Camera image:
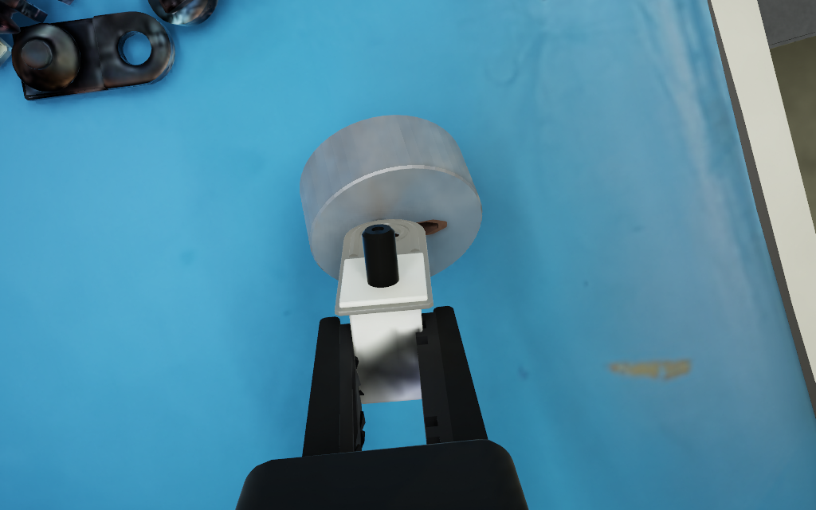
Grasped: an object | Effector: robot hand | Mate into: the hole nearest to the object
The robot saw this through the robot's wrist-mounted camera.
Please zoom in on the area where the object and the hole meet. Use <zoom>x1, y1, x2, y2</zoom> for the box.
<zoom>230, 140, 540, 450</zoom>
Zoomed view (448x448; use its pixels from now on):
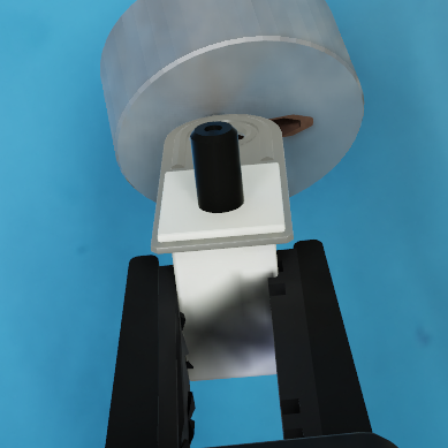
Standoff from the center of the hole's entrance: 0.6 mm
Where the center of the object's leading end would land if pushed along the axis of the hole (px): x=222, y=114
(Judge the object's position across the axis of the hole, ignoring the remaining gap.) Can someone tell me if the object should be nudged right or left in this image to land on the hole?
It should be nudged right.
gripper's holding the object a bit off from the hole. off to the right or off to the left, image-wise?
to the left
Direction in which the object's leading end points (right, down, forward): [-0.02, -0.41, 0.91]
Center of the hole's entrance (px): x=242, y=134
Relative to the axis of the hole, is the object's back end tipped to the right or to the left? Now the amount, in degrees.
6° left
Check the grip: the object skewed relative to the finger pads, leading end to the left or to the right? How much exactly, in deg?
1° right
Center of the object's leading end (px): x=223, y=117
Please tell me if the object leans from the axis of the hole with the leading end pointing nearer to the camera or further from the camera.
Further
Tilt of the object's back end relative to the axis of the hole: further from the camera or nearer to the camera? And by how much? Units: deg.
27° nearer
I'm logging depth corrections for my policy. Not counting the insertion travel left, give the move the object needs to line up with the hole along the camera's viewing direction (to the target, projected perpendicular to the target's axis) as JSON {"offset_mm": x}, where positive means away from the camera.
{"offset_mm": 5.7}
